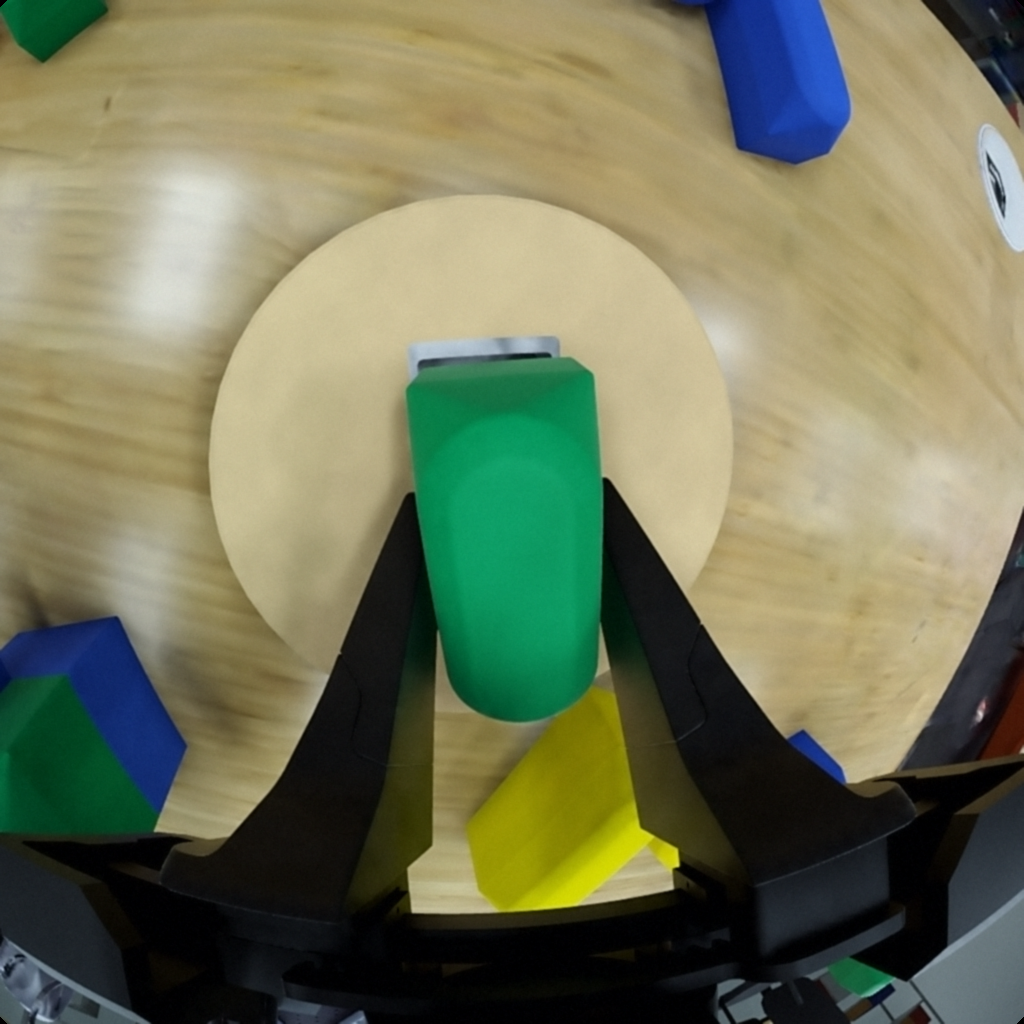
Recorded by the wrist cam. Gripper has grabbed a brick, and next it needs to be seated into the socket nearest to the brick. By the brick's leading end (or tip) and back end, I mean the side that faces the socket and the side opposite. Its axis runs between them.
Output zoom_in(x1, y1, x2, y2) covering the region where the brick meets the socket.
zoom_in(300, 280, 770, 750)
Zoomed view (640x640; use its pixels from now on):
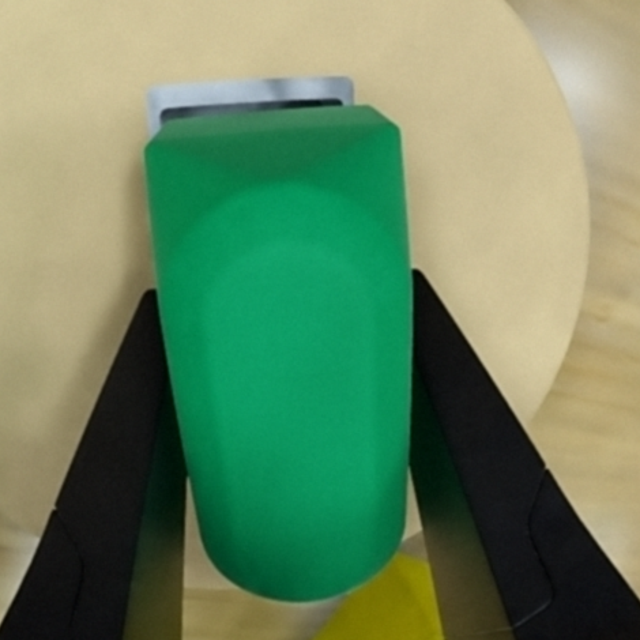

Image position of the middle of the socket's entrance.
(262,279)

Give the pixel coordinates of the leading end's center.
(284,308)

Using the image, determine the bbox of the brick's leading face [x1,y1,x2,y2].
[162, 103, 380, 471]

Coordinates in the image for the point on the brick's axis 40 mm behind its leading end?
(298,456)

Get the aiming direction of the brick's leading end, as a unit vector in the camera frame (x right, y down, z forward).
[-0.05, -0.42, 0.91]

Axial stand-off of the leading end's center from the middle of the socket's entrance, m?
0.018 m

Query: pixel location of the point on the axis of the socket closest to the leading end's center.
(281,306)

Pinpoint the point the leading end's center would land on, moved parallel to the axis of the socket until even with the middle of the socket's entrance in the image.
(264,280)

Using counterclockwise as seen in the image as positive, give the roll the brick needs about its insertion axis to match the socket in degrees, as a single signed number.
-2

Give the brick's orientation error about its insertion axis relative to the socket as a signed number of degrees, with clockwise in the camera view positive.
-2°

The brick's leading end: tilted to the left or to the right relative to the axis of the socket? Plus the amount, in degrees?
Right, 9°

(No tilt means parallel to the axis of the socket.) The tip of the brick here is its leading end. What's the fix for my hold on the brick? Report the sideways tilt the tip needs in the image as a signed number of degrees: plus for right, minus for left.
-9°

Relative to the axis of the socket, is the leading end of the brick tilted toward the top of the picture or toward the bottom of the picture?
Up

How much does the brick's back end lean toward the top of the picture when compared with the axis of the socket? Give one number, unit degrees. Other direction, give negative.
-7

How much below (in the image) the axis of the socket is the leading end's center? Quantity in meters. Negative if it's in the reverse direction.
0.000
